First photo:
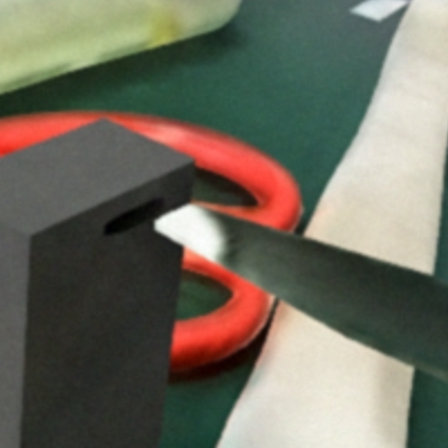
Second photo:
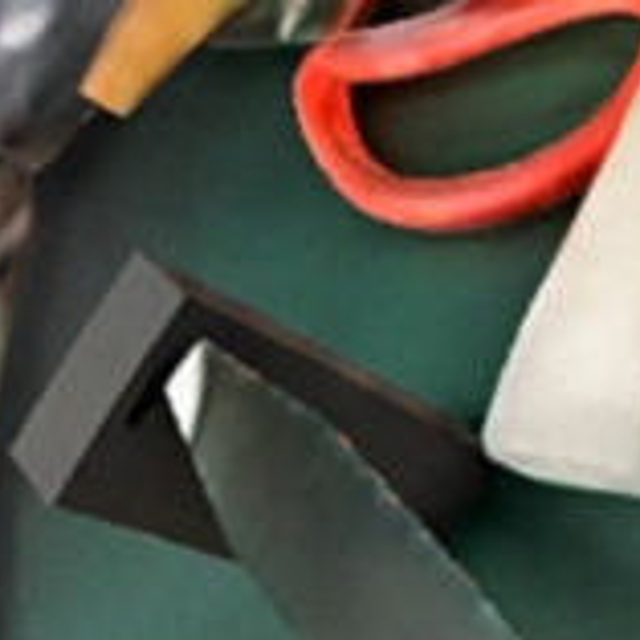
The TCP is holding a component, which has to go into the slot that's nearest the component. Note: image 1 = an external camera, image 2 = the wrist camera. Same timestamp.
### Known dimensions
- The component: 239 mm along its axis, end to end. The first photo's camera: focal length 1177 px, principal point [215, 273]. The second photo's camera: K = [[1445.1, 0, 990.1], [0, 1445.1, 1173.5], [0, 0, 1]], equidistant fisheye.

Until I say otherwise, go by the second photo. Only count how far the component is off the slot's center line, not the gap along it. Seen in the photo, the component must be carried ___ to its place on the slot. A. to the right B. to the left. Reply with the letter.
B
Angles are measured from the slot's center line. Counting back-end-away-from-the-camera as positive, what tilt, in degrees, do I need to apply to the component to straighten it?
3 degrees
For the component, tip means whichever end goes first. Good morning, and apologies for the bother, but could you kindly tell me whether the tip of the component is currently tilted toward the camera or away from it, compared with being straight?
Away
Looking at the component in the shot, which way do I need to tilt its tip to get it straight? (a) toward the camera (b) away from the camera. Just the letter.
a
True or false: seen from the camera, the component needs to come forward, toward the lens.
False
